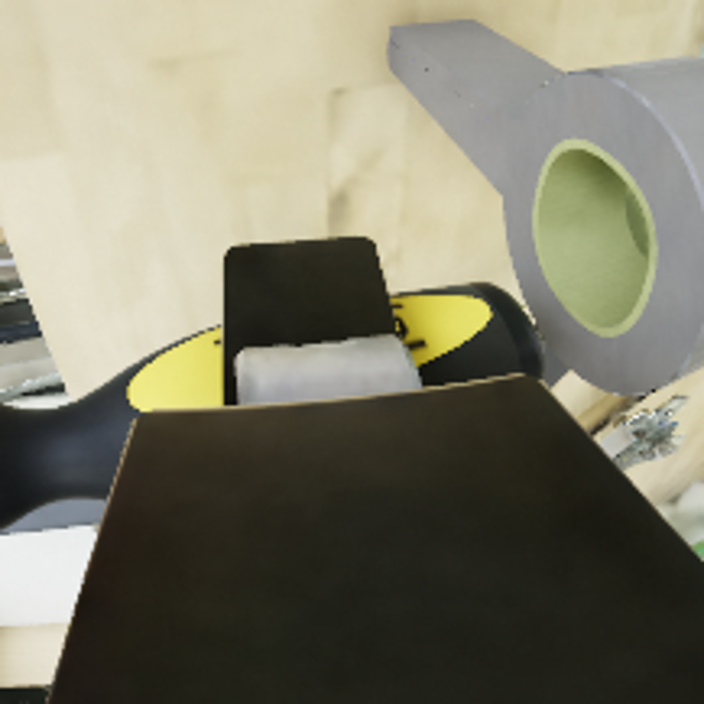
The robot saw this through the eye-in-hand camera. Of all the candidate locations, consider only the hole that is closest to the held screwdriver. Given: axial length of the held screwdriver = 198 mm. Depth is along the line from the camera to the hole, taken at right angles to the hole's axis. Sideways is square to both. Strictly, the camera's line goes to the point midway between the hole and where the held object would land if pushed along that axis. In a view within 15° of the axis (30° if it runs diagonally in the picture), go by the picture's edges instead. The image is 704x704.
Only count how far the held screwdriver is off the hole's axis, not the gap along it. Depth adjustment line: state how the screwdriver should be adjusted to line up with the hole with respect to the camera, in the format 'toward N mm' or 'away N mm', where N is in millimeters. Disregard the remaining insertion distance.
toward 10.2 mm
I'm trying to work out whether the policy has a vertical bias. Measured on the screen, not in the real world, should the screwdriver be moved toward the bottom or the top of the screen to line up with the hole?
Top
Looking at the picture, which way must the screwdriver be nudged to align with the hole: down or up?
Up
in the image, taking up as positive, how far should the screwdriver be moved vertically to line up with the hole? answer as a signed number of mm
+13.1 mm
